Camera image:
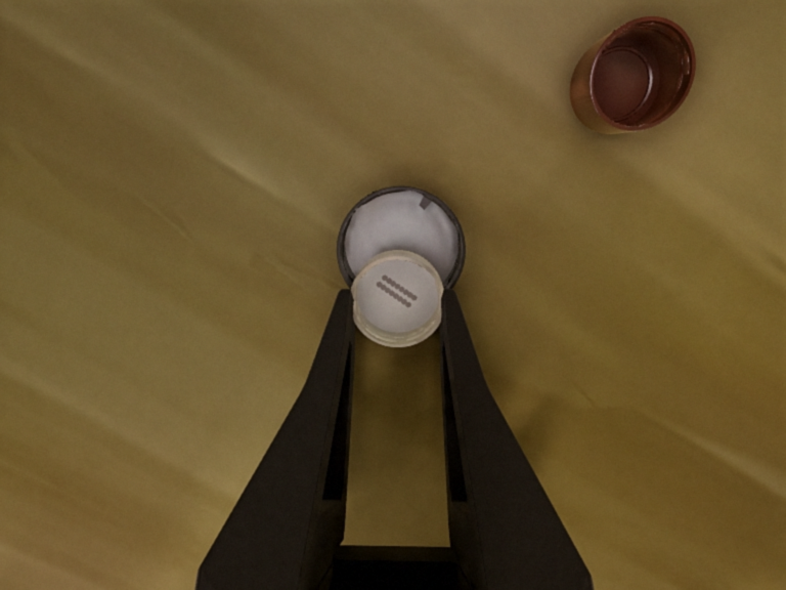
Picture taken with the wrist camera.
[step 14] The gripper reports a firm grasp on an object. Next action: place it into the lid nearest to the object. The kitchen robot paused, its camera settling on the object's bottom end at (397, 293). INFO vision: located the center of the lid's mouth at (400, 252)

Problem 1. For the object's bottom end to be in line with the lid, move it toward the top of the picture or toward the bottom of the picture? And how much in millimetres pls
up, 13.3 mm

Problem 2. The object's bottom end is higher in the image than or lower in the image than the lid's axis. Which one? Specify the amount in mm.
lower, 13.3 mm
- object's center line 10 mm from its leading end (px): (397, 302)
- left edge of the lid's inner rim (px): (339, 252)
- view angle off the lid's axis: 11.7 degrees
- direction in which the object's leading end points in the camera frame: [0.03, -0.30, 0.95]
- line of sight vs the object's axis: 17.2 degrees

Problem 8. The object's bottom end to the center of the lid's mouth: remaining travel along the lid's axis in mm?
Can't tell exactly from nearly end-on: roughly 0 to 11 mm. A look from the side would help.
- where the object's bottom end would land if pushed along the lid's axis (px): (398, 291)
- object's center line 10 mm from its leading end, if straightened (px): (397, 302)
